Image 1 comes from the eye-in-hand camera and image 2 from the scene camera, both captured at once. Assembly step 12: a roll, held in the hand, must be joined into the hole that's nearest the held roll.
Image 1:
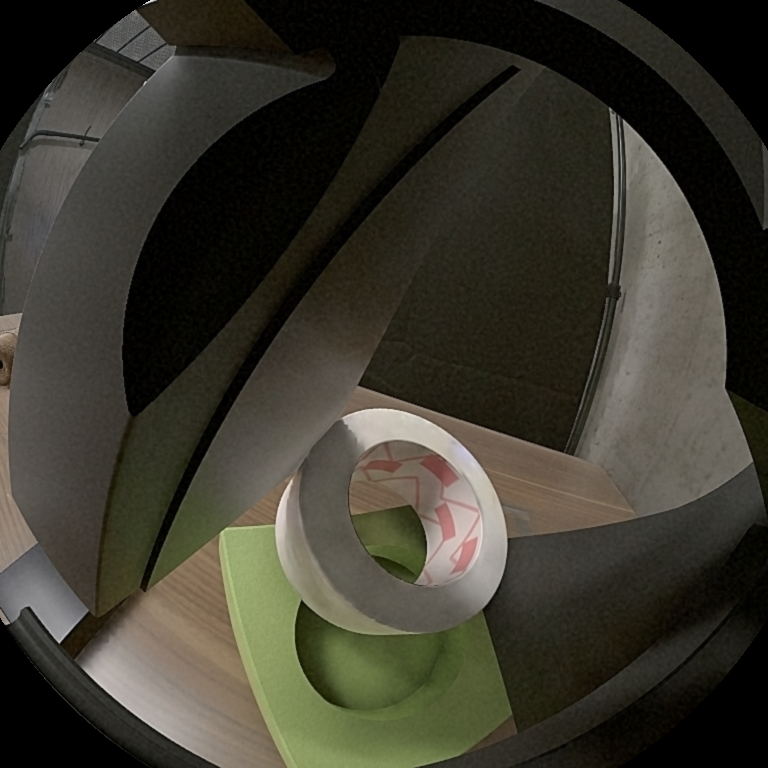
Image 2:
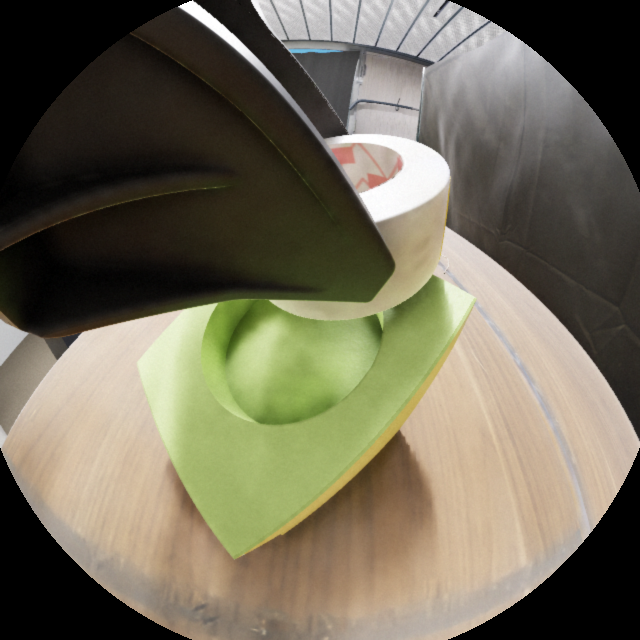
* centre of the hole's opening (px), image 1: [393, 632]
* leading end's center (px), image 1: [375, 536]
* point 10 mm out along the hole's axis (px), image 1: [409, 631]
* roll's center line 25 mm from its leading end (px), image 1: [417, 511]
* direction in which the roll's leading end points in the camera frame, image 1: [-0.48, 0.64, 0.60]
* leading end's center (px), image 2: [343, 239]
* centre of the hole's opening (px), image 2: [280, 323]
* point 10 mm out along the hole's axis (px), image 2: [267, 306]
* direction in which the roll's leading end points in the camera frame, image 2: [0.24, 0.52, 0.82]
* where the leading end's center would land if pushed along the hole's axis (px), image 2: [348, 259]
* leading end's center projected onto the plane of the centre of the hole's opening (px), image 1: [362, 543]

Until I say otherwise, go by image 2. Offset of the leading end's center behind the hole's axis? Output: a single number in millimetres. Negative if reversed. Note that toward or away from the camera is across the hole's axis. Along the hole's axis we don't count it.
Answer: 16

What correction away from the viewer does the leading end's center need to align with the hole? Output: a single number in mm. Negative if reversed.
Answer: -16

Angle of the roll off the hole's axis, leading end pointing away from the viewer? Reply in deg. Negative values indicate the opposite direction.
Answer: 1

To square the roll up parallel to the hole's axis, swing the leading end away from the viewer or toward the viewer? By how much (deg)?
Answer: toward, 1°

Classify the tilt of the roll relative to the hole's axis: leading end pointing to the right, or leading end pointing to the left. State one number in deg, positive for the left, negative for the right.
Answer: 0

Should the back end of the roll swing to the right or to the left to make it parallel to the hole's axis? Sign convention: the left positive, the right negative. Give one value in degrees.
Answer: 0
